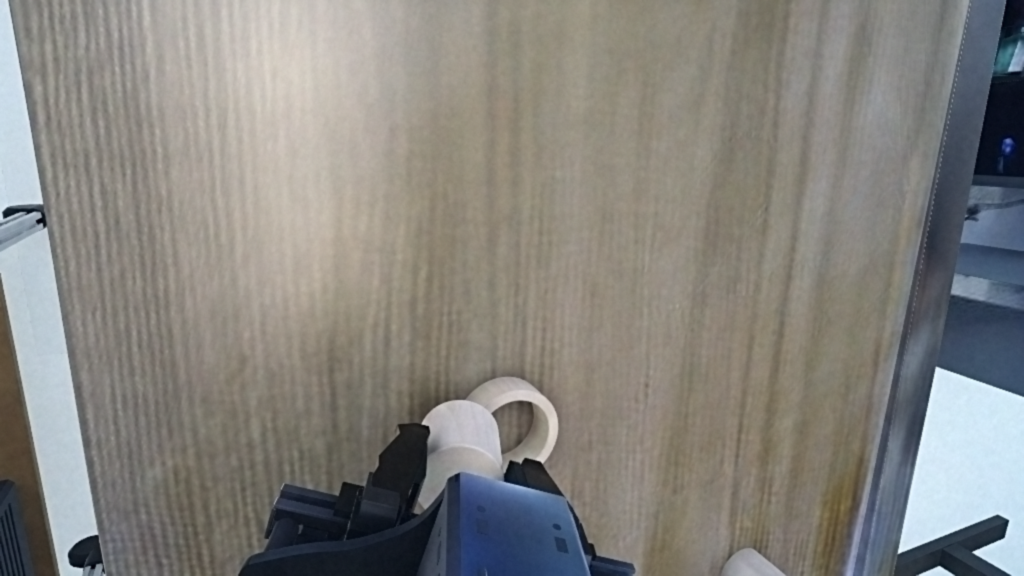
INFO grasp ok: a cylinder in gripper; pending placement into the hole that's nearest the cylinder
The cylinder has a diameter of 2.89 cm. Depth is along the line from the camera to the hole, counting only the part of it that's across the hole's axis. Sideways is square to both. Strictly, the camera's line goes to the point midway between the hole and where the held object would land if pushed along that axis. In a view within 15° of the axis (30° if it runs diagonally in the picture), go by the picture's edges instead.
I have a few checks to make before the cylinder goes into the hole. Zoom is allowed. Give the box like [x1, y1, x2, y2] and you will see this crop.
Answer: [250, 246, 580, 576]
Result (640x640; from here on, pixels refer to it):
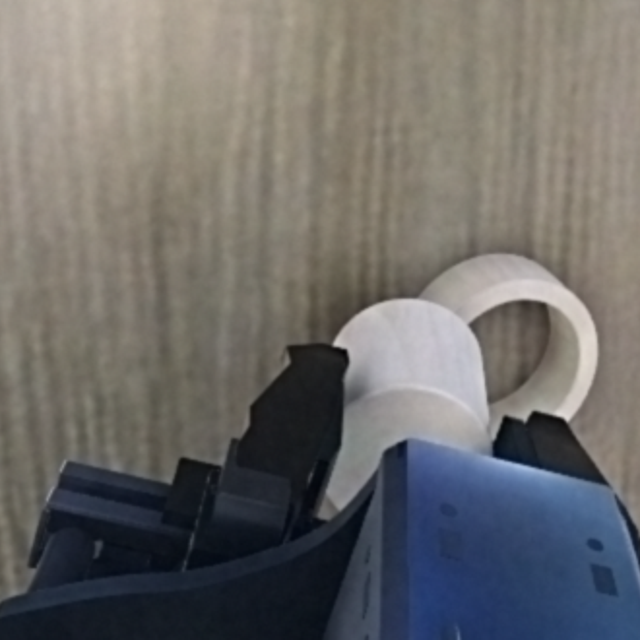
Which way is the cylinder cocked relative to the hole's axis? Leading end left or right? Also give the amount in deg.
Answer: 16.9° right
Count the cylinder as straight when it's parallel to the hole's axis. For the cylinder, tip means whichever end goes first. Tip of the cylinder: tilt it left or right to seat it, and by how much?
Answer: Left by 16.9°
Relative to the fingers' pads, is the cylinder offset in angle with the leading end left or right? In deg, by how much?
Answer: 0.1° left
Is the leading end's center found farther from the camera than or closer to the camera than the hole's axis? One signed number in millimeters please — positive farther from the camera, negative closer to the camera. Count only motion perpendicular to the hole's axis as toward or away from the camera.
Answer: -24.9
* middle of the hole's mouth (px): (512, 371)
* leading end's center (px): (405, 366)
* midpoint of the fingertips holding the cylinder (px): (406, 429)
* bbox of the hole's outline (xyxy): [441, 300, 581, 441]
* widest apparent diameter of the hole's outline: 155 px
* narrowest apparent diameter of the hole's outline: 123 px
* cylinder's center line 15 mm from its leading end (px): (405, 411)
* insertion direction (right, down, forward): [-0.41, -0.24, 0.88]
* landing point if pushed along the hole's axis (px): (388, 343)
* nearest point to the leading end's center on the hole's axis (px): (532, 394)
